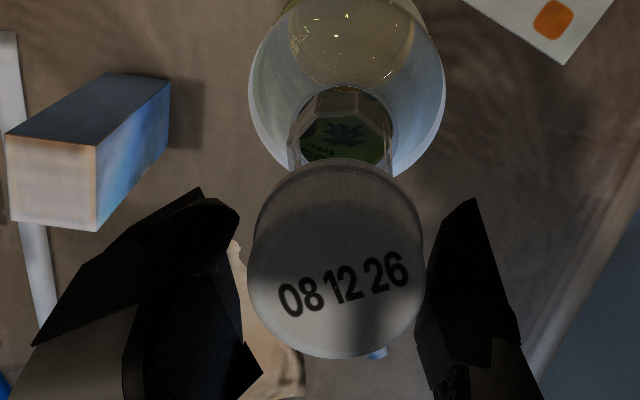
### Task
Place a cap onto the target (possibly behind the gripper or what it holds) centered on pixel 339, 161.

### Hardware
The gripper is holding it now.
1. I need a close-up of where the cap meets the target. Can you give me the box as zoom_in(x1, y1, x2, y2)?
zoom_in(150, 10, 490, 350)
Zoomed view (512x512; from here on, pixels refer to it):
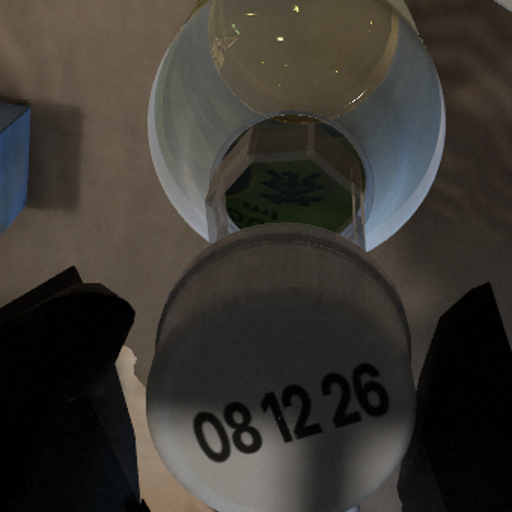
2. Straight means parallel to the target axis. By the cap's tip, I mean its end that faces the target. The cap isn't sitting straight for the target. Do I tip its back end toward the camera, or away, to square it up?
Away
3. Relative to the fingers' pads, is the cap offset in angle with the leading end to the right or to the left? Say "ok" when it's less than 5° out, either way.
ok
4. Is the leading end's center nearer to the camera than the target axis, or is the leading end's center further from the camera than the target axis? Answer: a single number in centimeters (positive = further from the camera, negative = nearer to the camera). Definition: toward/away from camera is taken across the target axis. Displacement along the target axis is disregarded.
0.31
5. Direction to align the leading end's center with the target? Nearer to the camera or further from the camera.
Nearer
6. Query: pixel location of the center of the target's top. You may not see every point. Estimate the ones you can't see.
(285, 228)
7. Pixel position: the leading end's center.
(284, 337)
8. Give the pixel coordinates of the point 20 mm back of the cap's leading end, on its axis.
(280, 412)
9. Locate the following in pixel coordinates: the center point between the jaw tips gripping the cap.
(285, 306)
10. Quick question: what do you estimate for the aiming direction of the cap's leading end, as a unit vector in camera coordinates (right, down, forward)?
[0.05, -0.37, 0.93]
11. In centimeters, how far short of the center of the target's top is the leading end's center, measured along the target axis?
3.05 cm
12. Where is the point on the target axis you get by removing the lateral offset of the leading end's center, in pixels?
(279, 315)
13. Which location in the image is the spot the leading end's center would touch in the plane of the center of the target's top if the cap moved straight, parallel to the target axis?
(289, 247)
